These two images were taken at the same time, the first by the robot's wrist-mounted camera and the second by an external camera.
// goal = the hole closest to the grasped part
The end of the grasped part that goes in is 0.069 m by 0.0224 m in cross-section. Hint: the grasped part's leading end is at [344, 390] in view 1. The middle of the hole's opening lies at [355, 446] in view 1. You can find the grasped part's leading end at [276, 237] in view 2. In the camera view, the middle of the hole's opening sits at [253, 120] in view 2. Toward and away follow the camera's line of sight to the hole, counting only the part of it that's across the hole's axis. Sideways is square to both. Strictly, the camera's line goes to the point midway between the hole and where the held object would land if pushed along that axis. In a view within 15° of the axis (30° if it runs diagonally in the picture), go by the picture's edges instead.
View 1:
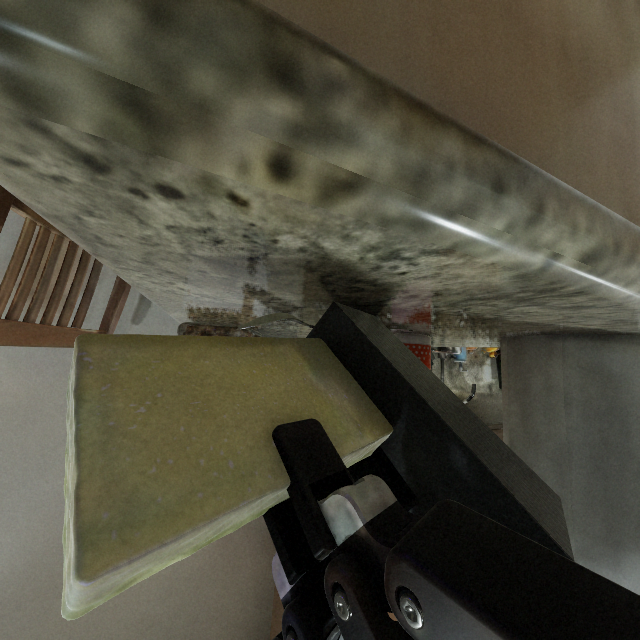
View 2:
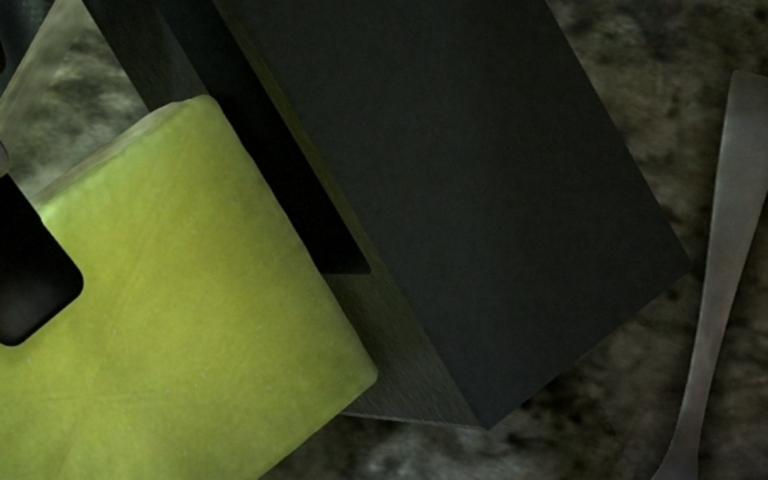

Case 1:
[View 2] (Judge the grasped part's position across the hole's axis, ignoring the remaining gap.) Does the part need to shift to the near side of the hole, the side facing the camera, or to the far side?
near
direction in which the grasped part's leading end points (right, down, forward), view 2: [0.69, -0.54, 0.48]
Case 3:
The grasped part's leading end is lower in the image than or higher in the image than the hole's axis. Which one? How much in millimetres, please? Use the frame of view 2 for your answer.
22 mm lower
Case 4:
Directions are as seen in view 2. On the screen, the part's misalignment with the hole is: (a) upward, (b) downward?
(b) downward
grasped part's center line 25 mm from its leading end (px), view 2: [187, 305]
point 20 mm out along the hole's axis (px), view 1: [334, 455]
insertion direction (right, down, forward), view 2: [0.74, -0.55, 0.38]
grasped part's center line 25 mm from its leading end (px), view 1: [314, 396]
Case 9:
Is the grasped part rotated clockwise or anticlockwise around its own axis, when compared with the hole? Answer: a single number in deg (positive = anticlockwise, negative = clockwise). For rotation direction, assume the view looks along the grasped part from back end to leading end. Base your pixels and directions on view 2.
1
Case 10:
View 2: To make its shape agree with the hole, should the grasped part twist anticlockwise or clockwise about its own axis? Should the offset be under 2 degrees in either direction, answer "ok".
ok
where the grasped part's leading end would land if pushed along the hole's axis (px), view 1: [346, 390]
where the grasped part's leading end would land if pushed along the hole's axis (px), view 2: [284, 231]
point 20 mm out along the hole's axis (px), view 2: [174, 175]
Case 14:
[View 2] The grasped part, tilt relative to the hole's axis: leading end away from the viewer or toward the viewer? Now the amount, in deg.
6 degrees away
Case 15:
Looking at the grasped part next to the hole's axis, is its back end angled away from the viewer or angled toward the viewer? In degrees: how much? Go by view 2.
6 degrees toward
